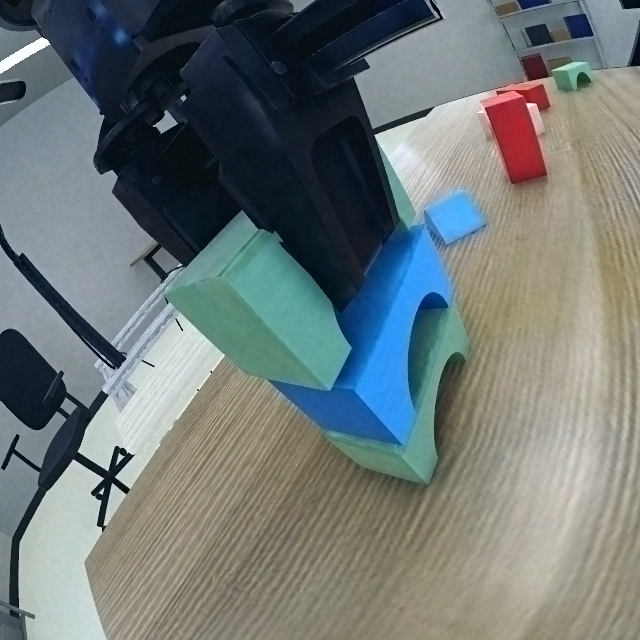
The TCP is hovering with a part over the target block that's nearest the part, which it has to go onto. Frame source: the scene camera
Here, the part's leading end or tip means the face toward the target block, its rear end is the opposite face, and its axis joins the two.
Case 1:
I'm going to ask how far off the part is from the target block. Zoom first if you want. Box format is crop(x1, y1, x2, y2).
crop(150, 110, 530, 490)
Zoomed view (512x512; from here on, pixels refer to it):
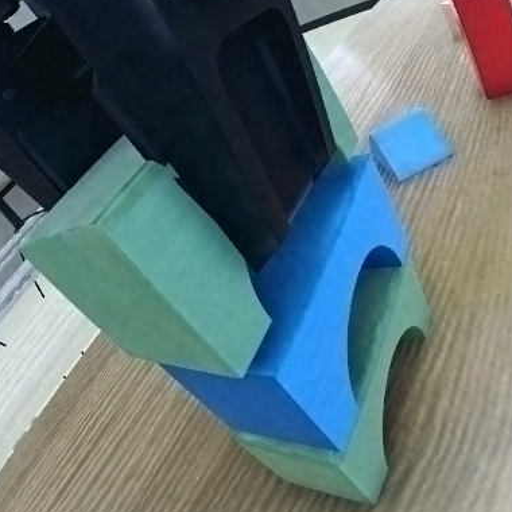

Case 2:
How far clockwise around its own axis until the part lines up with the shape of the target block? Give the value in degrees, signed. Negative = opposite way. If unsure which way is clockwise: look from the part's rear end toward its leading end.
-2

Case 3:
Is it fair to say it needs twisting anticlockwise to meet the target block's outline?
Yes

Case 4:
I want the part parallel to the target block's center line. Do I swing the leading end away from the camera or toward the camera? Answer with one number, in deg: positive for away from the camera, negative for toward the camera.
0

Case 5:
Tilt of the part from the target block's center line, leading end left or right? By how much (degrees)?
Right, 1 degree

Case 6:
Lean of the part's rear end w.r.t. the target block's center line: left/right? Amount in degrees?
Left, 1 degree
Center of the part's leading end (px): (254, 239)
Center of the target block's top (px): (271, 244)
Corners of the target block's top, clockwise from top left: (268, 173), (371, 148), (276, 378), (150, 361)
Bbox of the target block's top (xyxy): [150, 148, 371, 378]
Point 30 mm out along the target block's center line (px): (186, 122)
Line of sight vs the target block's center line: 59 degrees
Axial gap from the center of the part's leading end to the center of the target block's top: 3 mm
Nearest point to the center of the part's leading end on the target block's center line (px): (263, 233)
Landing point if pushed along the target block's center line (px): (262, 250)
